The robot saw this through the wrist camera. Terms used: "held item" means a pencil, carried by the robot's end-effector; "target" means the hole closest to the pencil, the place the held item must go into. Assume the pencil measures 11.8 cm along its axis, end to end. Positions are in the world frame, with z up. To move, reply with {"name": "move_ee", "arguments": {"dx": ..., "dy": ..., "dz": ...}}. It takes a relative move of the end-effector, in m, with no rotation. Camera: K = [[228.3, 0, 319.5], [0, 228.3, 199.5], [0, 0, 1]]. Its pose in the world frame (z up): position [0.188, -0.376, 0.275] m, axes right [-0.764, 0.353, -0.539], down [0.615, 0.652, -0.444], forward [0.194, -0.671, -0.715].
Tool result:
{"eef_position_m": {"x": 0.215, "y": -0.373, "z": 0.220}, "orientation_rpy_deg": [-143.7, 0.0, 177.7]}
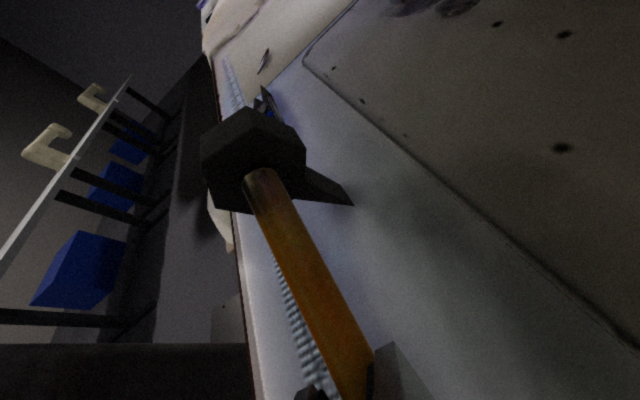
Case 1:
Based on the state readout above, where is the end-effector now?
{"x": 0.215, "y": -0.373, "z": 0.220}
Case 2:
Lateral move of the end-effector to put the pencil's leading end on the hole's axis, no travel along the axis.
{"name": "move_ee", "arguments": {"dx": 0.002, "dy": 0.000, "dz": -0.004}}
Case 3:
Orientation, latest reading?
[-143.7, 0.0, 177.7]
